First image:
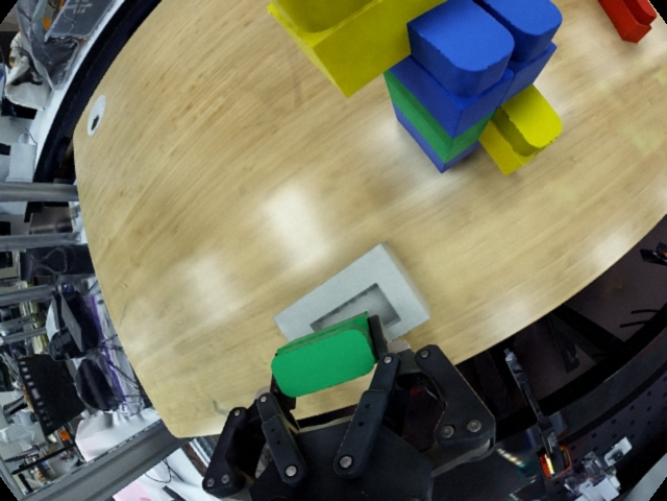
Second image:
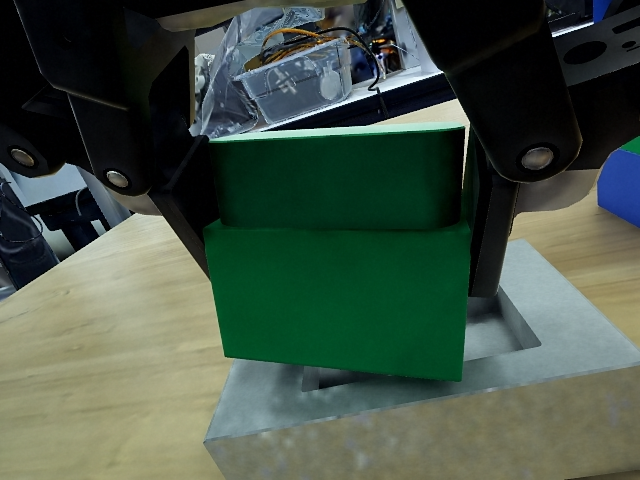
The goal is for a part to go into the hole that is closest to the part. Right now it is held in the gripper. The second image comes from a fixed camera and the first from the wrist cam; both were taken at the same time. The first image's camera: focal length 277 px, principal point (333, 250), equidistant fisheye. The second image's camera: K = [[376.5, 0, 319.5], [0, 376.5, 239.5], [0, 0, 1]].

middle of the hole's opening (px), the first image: (353, 323)
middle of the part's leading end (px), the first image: (337, 344)
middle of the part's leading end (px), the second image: (344, 335)
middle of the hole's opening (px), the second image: (405, 330)
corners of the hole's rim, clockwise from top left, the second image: (310, 320), (494, 277), (543, 345), (300, 392)
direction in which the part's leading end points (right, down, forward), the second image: [0.07, 0.94, 0.33]
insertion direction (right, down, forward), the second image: [0.30, 0.87, 0.38]
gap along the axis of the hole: 9 mm
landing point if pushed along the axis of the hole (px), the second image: (351, 357)
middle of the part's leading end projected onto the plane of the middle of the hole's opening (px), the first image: (340, 340)
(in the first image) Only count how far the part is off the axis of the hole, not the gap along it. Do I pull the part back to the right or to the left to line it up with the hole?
right
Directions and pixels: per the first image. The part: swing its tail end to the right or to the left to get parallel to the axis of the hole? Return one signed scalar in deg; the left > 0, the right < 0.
8
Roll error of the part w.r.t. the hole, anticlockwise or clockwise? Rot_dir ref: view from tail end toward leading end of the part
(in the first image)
clockwise
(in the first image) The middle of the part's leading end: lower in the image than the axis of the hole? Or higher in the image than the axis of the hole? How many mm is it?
16 mm lower
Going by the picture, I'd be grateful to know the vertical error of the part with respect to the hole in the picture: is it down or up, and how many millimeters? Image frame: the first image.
Down, 16 mm
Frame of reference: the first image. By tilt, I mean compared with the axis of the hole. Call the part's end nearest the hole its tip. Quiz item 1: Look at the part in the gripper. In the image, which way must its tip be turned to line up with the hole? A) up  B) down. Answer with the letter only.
A
